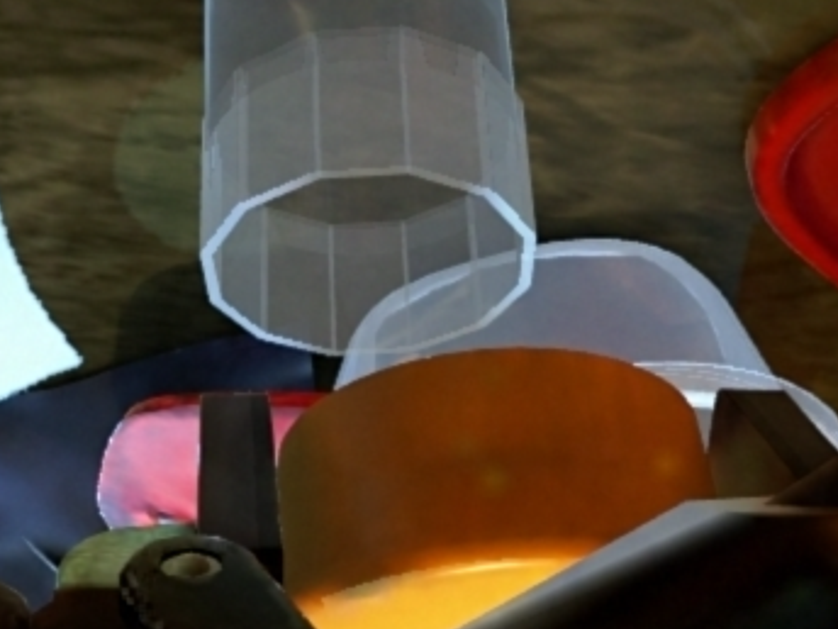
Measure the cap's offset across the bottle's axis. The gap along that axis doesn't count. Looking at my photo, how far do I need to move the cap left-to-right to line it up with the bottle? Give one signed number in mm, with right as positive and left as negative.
-11.9 mm
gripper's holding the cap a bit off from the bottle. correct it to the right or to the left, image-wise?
to the left
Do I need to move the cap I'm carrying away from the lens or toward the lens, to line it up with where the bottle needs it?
I need to move it away from the lens.
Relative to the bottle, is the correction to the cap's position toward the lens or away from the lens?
Away from the lens
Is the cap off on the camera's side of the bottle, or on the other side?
the camera's side
